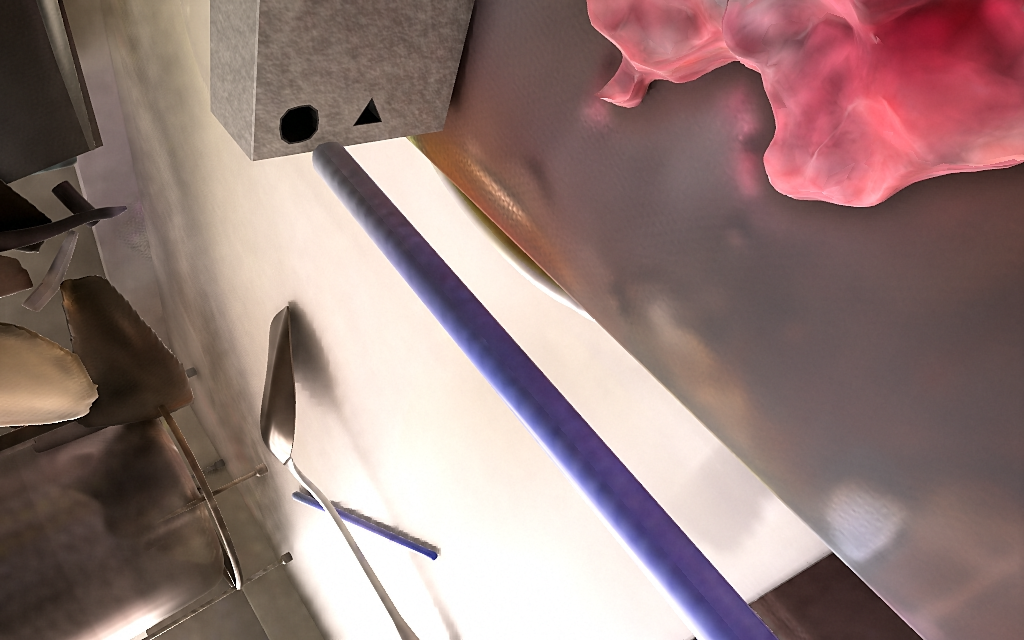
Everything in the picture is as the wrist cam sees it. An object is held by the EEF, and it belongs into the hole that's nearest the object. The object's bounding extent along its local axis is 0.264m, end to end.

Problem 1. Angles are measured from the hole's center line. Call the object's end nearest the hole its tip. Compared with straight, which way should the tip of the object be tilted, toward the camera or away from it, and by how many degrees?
Toward the camera, 10°
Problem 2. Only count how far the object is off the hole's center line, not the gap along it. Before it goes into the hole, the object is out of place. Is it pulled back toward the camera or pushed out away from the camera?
Pushed out
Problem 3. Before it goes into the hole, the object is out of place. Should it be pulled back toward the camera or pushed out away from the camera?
Pulled back
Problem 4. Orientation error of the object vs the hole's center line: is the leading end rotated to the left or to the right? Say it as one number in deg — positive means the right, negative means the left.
1
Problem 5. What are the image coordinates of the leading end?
x=325, y=154
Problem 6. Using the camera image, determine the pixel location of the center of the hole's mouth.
x=299, y=124
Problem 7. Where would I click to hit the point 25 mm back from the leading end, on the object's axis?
x=378, y=216
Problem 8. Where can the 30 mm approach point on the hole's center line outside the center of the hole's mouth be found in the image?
x=375, y=208
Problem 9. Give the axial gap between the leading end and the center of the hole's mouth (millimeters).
10
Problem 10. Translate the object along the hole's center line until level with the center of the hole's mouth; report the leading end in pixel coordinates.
x=303, y=129
